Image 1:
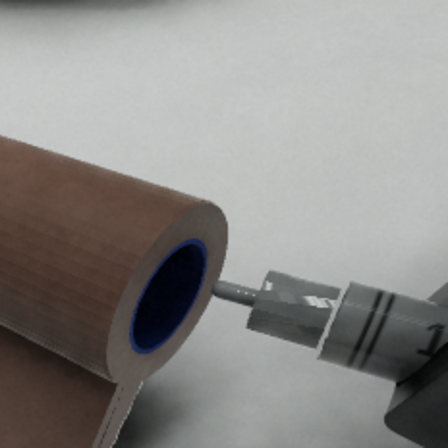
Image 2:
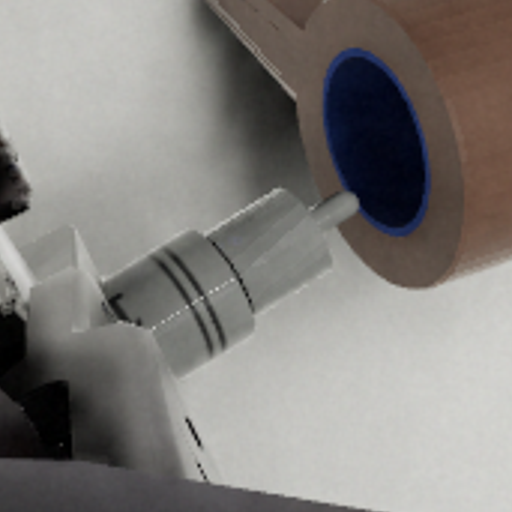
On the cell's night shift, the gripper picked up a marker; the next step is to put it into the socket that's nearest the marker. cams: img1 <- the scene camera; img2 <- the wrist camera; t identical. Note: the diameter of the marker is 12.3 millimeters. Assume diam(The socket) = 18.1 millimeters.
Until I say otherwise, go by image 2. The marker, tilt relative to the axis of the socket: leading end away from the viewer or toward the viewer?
toward

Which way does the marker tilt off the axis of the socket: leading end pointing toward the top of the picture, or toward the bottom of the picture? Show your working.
Leading end at (356, 197)
20 mm back along its center line: (192, 299)
If it were straight, that would be at (181, 251)
The difference has a component of 48.9 px toward the bottom of the picture
At about 10.4 px/mm, that's 48.9 / 10.4 = 4.7 mm
Its tail end leans asin(4.7 / 20) = 14° that way, so its leading end points toward the top of the picture
Answer: up

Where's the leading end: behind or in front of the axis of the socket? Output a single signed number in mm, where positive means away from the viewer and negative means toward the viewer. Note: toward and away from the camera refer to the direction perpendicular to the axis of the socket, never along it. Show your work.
Image 2: leading end at (356, 197), socket at (373, 142)
Image 1: leading end at (211, 286), socket at (169, 297)
Let g be the gap along the axis, d the offset away from image 2's camera, and s the offset downward in image 2
s ≈ 4.8 mm
In image 2 it looks 3.3 mm out along the axis: 0.87 g + 0.49 d - 0.01 s = 3.3
In image 1 it looks -4.0 mm across the axis (down is positive): 0.58 d - 0.82 s = -4.0
Solving: g = 3.9 mm, d = -0.1 mm
Answer: -0.1

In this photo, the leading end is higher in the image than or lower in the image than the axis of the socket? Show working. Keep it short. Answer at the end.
Leading end at (356, 197), socket at (373, 142)
Gap along the axis ≈ 3.9 mm
Pushed straight in, it lands at (389, 186)
Its miss has a component of 46.9 px toward the bottom of the picture
Scale that way ≈ 9.86 px/mm
Offset = 46.9 / 9.86 = 4.8 mm
Answer: lower

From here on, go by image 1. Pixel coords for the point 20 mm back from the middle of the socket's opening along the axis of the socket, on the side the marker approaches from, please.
(300, 352)

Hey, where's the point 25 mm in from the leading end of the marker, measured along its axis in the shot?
(401, 340)

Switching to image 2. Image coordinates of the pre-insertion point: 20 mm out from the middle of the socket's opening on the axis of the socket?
(202, 194)

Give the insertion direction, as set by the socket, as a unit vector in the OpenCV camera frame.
[0.88, -0.22, 0.41]

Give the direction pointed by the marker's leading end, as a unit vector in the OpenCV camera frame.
[0.83, -0.47, 0.30]

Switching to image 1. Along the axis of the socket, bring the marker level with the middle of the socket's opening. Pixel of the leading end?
(187, 277)

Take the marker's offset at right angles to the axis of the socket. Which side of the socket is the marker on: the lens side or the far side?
the far side

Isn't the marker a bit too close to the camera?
No
